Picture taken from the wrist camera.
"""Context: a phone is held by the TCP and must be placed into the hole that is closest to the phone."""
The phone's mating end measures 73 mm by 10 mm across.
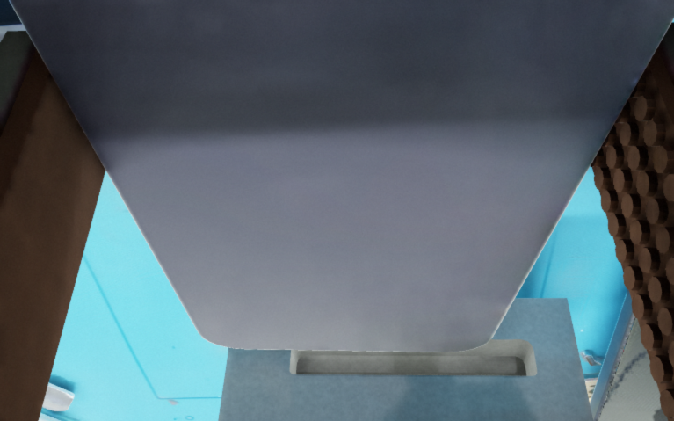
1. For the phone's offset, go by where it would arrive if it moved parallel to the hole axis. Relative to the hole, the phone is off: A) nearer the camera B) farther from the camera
A
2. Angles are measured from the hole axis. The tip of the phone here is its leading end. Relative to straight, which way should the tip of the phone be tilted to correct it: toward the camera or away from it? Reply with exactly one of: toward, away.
toward
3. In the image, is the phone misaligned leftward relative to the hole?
Yes
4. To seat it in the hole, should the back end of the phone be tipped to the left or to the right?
left
